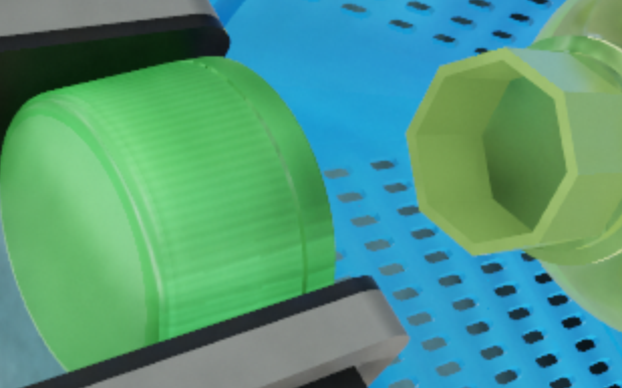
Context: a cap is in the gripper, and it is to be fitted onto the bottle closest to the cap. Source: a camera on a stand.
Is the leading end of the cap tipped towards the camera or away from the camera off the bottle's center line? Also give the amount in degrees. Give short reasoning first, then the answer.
If it were straight, the cap would be seen about 45° from end-on
It's seen about 58° from end-on
Its rear end leans 58 - 45 = 13° away from the camera, so its leading end points towards the camera
Answer: 13 degrees towards

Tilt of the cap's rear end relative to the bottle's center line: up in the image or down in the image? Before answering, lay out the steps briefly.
Leading end at (240, 209)
10 mm back along its center line: (152, 233)
If it were straight, that would be at (163, 214)
The difference has a component of 18.2 px down in the image
At about 10.66 px/mm, that's 18.2 / 10.66 = 1.7 mm
Its rear end leans asin(1.7 / 10) = 10° that way, so its leading end points up in the image
Answer: Down

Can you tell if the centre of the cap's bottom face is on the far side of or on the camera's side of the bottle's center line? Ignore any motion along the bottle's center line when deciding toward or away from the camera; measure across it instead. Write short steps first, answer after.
Leading end at (240, 209), bottle at (488, 153)
Gap along the axis ≈ 35.7 mm
Pushed straight on, it lands at (452, 194)
Its miss has a component of 37.3 px away from the camera
Scale that way ≈ 6.76 px/mm
Offset = 37.3 / 6.76 = 5.5 mm
Answer: Far side

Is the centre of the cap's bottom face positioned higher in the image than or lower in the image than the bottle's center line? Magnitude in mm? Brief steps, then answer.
Leading end at (240, 209), bottle at (488, 153)
Gap along the axis ≈ 35.7 mm
Pushed straight on, it lands at (452, 194)
Its miss has a component of 39.8 px down in the image
Scale that way ≈ 8.3 px/mm
Offset = 39.8 / 8.3 = 4.8 mm
Answer: 4.8 mm lower
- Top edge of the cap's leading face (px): (208, 55)
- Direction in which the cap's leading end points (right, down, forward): [0.69, -0.25, 0.68]
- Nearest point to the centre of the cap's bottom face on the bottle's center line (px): (278, 158)
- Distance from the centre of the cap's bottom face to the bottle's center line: 7.3 mm
